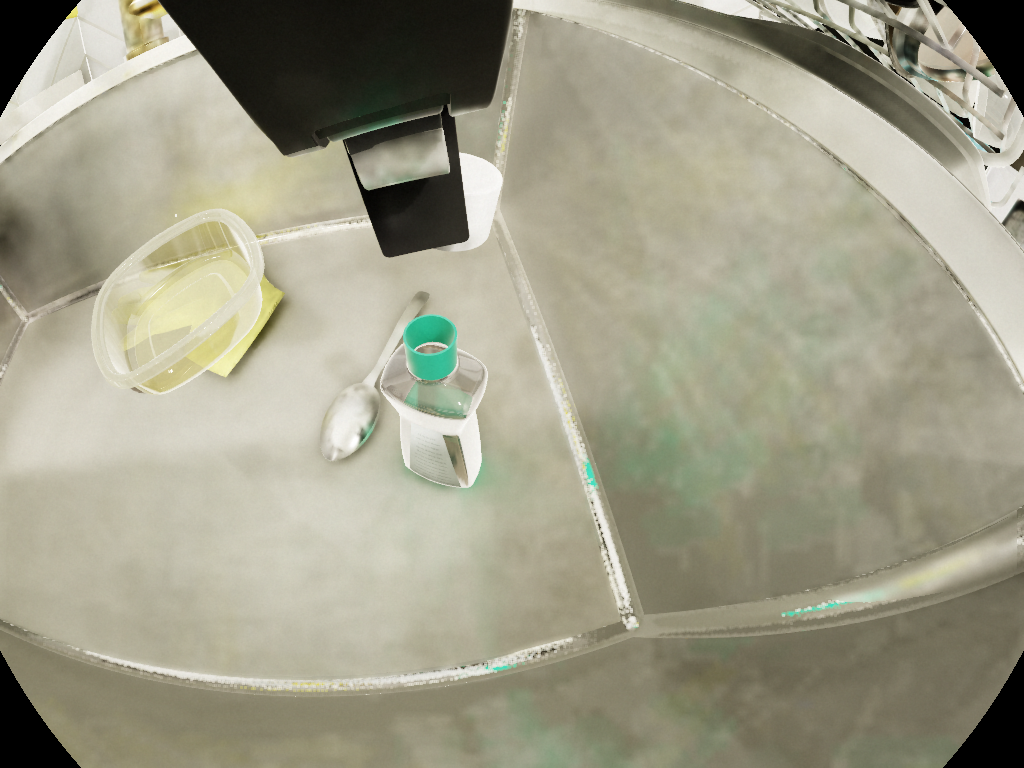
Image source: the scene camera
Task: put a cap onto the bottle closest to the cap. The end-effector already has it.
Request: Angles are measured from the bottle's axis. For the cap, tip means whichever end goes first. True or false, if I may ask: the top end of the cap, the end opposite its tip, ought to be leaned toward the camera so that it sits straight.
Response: False
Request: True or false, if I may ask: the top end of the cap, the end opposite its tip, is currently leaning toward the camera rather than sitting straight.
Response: True
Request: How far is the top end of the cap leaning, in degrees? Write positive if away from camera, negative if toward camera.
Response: -2.2°
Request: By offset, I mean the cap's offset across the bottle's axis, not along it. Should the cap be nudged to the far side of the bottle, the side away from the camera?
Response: Yes
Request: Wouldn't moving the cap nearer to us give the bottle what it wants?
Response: No
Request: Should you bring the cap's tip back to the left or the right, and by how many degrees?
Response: The right, 7.3°
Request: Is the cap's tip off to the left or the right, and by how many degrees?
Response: The left, 7.3°
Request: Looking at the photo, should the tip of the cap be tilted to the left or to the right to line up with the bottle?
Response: To the right.
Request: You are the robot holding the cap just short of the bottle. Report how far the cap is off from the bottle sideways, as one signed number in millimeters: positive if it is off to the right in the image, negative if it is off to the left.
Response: +7 mm
